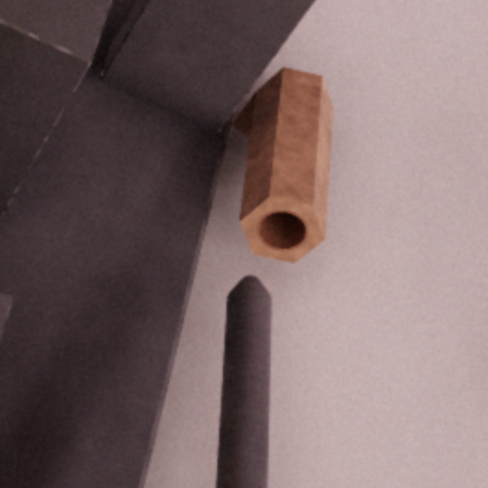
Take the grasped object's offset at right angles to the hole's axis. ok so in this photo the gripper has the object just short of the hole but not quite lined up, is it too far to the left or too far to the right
too far to the left
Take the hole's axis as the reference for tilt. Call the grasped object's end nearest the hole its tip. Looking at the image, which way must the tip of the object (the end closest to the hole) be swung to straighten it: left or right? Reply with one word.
right
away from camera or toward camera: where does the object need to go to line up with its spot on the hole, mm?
away from camera, 2 mm
